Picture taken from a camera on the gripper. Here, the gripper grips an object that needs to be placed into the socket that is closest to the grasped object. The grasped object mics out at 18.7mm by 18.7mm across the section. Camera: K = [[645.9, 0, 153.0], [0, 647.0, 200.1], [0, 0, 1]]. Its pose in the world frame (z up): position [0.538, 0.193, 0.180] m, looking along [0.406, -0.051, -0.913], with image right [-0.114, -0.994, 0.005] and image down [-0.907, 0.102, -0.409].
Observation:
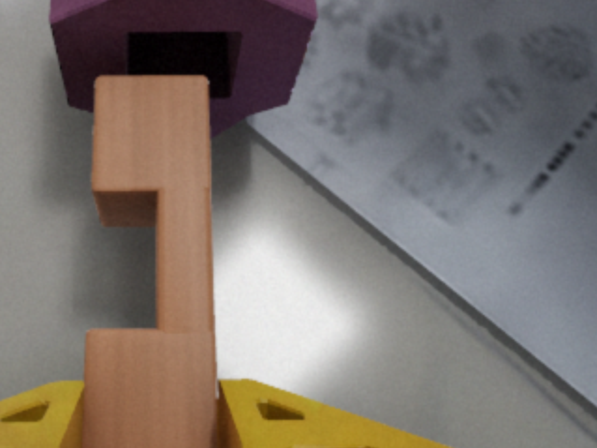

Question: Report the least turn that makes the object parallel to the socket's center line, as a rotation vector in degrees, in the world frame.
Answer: [0, 4, 1]
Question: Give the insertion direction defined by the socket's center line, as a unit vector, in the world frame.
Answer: [0.99, -0.10, 0.00]
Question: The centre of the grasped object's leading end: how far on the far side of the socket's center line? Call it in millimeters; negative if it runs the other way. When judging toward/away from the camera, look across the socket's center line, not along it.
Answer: +0.3
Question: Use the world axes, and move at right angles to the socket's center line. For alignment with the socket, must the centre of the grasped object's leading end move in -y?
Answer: yes
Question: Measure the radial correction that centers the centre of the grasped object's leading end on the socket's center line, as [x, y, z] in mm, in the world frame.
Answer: [-0.5, -5.2, 0.5]
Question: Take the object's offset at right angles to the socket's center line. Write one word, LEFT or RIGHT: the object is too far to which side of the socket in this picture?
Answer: LEFT
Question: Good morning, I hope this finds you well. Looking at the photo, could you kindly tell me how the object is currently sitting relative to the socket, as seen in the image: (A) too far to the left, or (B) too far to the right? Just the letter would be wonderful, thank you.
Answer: A
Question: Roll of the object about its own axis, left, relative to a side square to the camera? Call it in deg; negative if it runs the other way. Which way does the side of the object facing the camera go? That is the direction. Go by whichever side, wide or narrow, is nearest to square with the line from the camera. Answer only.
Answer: +1
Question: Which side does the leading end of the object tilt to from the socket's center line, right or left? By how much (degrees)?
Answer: right, 1°
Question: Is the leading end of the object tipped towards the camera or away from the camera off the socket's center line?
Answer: towards
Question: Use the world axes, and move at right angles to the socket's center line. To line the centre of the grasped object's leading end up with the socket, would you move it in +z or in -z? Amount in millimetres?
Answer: +z, 0.5 mm
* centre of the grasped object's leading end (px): [152, 101]
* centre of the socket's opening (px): [180, 68]
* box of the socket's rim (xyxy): [122, 31, 243, 99]
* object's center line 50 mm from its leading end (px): [151, 396]
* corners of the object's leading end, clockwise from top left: [94, 73], [208, 72], [202, 125], [104, 125]
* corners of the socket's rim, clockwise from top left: [122, 32], [243, 31], [230, 98], [127, 99]
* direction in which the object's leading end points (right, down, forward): [0.00, -0.94, 0.35]
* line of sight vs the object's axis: 61°
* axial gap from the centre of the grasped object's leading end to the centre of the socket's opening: 6.7 mm
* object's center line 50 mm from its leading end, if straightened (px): [155, 393]
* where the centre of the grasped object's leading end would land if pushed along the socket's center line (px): [152, 69]
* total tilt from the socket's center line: 4°
